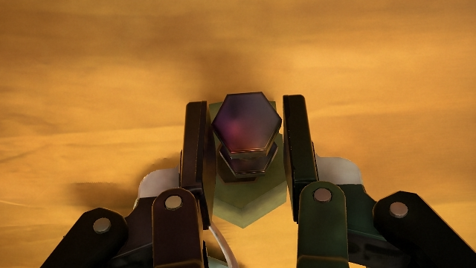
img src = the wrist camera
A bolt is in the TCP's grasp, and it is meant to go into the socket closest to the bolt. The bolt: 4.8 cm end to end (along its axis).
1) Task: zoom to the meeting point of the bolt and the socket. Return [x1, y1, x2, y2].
[160, 20, 380, 240]
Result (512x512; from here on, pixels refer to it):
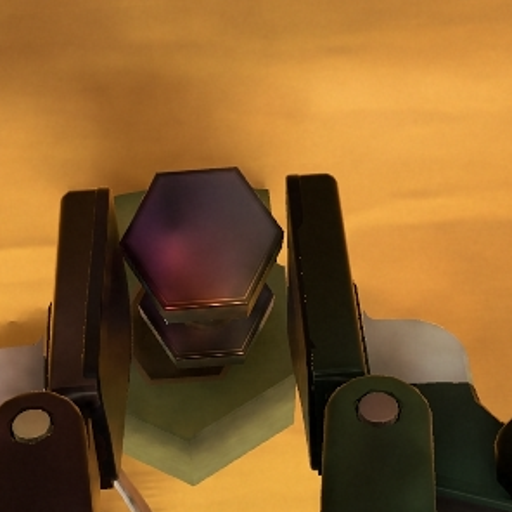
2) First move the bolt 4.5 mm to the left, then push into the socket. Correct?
No. Swing the bolt's back end 18° further from the camera, pivoting on its leading end. Then make that move, and guide it straight in.
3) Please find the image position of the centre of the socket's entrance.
(182, 325)
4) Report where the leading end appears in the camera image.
(207, 311)
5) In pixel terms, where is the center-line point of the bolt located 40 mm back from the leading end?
(202, 251)
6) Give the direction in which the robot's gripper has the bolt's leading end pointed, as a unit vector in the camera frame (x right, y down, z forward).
[0.04, 0.25, 0.97]
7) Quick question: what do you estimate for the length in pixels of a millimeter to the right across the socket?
5.7
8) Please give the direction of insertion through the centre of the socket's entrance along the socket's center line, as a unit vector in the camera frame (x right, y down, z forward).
[0.05, 0.53, 0.85]
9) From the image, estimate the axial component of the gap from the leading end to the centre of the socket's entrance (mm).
3.3 mm
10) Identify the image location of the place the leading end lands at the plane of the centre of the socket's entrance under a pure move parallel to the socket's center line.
(207, 321)
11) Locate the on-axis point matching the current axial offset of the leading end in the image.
(181, 315)
